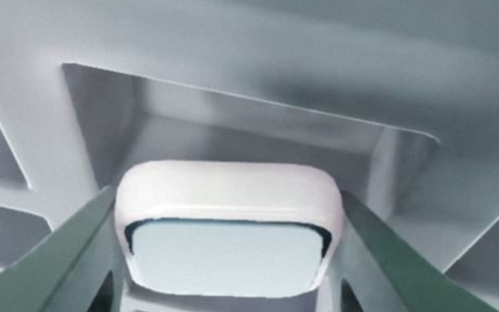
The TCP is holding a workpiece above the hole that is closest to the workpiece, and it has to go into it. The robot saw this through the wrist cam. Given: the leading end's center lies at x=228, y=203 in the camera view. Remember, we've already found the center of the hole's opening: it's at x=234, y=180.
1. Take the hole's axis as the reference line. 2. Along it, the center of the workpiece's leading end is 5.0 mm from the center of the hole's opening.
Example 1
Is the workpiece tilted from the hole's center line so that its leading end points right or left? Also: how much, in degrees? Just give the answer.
10° left
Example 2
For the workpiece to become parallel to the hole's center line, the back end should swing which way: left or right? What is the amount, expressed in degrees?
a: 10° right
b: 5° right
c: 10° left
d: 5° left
c
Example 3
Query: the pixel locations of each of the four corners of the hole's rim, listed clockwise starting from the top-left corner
x=53, y=60, x=446, y=139, x=361, y=264, x=98, y=206
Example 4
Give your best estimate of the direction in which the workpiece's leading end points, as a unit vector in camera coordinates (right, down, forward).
[0.03, -0.83, 0.56]
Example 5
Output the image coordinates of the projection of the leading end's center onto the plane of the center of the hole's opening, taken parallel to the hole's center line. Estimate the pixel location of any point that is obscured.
x=233, y=179
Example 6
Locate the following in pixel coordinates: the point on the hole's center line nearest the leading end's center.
x=229, y=204
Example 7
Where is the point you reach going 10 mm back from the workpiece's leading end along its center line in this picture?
x=226, y=256
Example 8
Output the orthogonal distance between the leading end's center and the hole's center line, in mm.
0
